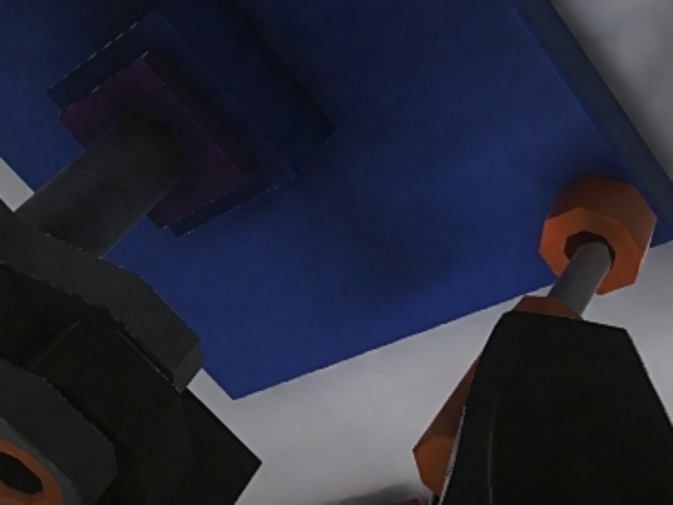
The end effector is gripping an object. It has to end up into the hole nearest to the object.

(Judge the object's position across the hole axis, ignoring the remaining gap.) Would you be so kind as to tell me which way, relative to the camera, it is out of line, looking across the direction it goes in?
Toward the camera
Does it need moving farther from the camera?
Yes.
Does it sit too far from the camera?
No.
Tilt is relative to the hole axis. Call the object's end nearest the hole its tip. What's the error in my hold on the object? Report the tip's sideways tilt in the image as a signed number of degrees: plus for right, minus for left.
4.6°
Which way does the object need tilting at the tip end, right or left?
Left
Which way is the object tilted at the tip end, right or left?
Right
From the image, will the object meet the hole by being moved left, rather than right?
Yes
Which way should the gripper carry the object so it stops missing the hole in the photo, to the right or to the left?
It should carry it to the left.
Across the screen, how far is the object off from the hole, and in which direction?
1 mm to the right
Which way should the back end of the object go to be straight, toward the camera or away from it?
Away from the camera, by 6.0°.
